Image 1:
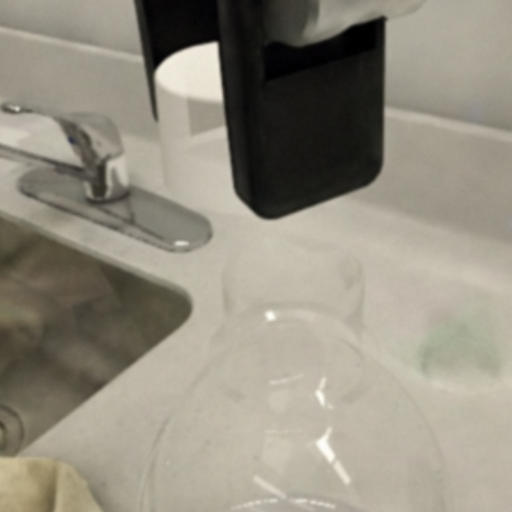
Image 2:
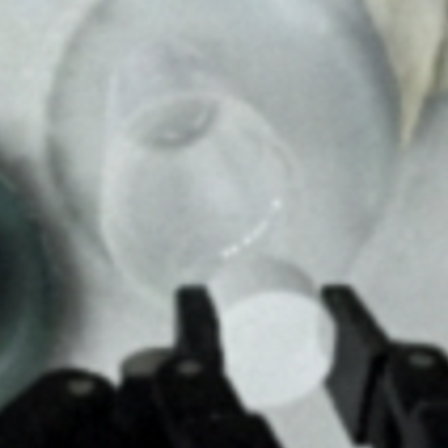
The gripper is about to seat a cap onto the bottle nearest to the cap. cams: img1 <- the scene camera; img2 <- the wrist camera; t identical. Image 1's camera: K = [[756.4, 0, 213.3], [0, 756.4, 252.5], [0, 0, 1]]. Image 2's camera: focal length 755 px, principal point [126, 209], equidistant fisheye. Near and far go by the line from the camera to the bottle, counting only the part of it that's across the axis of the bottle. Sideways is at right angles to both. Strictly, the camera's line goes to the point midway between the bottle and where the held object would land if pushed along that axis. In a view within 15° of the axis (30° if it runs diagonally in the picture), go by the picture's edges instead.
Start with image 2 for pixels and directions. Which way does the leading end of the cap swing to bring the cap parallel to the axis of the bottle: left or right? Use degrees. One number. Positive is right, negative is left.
-1
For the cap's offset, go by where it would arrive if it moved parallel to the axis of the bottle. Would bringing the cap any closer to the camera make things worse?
Yes
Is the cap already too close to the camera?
Yes
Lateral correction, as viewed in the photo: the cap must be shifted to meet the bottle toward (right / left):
Left
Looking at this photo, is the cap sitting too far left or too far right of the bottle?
It's sitting too far right.
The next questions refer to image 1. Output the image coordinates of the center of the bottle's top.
[293, 349]
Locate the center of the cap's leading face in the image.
[252, 170]
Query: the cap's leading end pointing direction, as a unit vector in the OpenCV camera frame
[0.05, 0.85, 0.53]
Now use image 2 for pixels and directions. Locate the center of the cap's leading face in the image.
[258, 314]
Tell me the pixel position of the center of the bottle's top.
[224, 270]
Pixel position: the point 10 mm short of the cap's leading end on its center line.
[265, 335]
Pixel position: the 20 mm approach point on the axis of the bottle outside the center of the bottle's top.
[234, 301]
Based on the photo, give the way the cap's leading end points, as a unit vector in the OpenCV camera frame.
[-0.01, -0.35, 0.94]
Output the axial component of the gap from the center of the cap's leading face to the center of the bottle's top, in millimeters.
38
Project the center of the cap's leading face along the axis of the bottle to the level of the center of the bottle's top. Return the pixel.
[235, 251]
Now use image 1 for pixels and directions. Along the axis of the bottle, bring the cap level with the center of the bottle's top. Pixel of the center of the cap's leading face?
[259, 350]
